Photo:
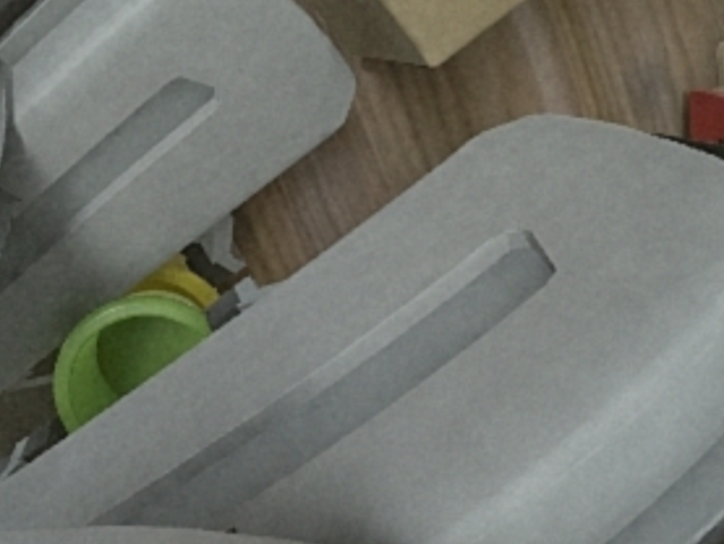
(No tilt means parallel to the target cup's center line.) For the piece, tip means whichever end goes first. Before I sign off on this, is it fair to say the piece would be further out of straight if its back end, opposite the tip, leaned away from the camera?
No
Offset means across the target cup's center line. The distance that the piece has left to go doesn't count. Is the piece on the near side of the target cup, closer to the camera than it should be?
Yes
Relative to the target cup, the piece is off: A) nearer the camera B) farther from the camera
A
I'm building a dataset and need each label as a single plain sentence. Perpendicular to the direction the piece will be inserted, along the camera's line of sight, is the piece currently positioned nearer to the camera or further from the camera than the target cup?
It is positioned nearer to the camera.
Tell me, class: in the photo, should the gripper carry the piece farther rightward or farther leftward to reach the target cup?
It should carry it farther leftward.
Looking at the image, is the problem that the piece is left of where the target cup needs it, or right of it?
It's right of it.
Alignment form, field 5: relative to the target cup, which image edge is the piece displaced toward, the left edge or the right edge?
Right edge
